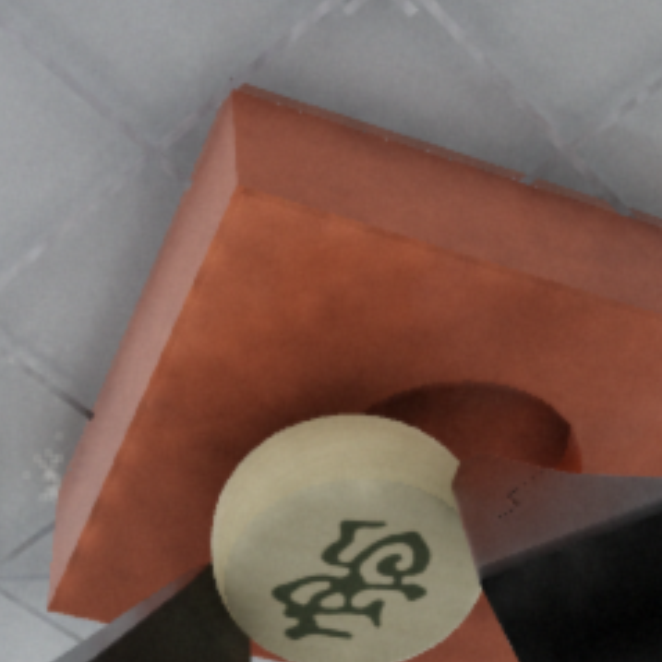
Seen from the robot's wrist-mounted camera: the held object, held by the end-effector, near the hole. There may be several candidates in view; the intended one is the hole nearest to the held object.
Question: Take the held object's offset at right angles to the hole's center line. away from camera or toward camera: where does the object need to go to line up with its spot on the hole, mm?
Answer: away from camera, 3.0 mm
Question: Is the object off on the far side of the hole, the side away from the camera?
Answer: No
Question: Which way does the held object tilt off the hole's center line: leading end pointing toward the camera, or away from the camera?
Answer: Away
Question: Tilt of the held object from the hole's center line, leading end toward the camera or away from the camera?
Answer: Away
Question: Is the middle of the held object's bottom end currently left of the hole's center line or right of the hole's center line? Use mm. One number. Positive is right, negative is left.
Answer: -14.9
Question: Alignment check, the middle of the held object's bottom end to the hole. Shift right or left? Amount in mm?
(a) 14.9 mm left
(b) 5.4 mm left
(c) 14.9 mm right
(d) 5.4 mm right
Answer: c
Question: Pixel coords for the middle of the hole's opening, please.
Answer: [448, 481]
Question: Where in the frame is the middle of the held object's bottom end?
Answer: [344, 513]
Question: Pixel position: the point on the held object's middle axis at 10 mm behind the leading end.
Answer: [351, 562]
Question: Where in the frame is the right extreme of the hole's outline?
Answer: [582, 461]
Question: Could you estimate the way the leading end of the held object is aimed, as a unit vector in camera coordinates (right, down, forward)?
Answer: [-0.02, -0.56, 0.83]
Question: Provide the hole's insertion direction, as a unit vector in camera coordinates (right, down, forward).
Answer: [-0.03, -0.64, 0.77]
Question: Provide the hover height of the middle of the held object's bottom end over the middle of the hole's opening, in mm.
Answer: 5.9
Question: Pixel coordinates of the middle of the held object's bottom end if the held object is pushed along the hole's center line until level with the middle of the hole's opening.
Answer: [341, 482]
